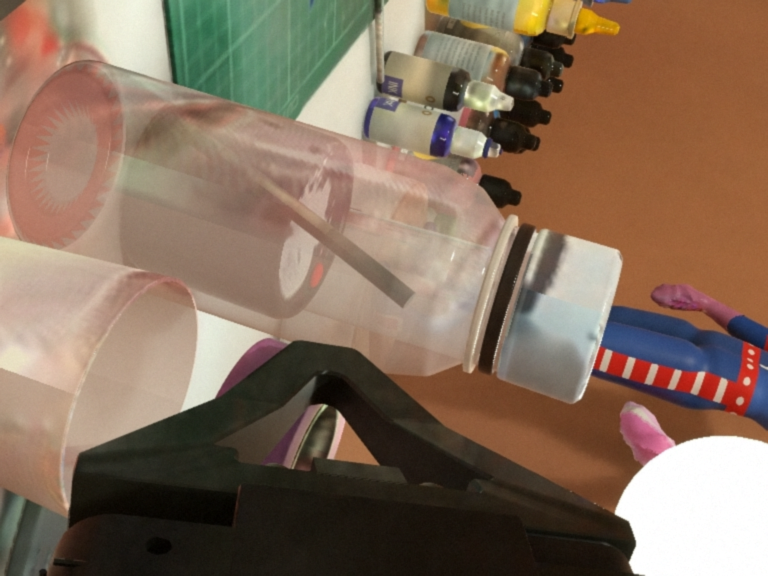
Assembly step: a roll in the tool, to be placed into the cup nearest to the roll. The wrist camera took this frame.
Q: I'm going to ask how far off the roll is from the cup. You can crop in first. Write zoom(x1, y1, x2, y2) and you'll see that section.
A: zoom(0, 116, 460, 576)
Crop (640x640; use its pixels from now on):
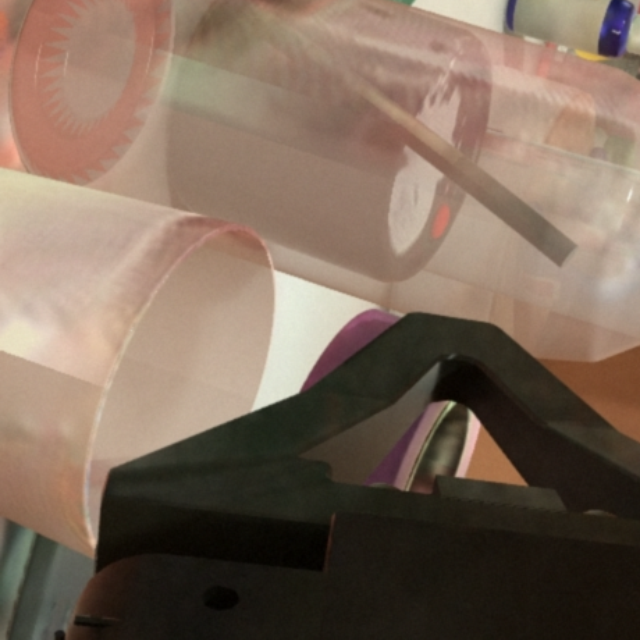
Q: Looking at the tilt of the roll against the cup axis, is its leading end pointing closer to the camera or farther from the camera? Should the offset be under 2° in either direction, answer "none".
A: none
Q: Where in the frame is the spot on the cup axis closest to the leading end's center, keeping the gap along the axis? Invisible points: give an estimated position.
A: (332, 444)
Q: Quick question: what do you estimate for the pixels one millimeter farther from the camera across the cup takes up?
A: 2.6
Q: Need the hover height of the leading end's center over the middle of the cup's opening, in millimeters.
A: 24.0
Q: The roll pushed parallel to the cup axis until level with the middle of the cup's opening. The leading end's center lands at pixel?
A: (184, 393)
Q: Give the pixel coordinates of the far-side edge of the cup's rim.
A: (248, 415)
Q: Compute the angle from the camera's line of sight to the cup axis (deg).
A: 67
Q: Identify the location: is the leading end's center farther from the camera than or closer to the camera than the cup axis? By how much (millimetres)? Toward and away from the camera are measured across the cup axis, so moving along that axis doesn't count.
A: 2.3 mm closer
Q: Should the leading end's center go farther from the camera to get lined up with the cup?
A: Yes
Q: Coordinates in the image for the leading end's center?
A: (327, 443)
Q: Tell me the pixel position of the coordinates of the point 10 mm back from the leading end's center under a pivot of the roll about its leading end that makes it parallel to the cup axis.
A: (389, 464)
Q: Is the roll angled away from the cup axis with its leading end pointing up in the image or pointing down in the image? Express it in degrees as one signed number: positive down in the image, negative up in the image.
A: -2
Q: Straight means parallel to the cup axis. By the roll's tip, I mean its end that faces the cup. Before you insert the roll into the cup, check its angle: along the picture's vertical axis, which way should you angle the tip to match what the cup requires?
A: Down
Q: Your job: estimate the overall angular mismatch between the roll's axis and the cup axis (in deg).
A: 2
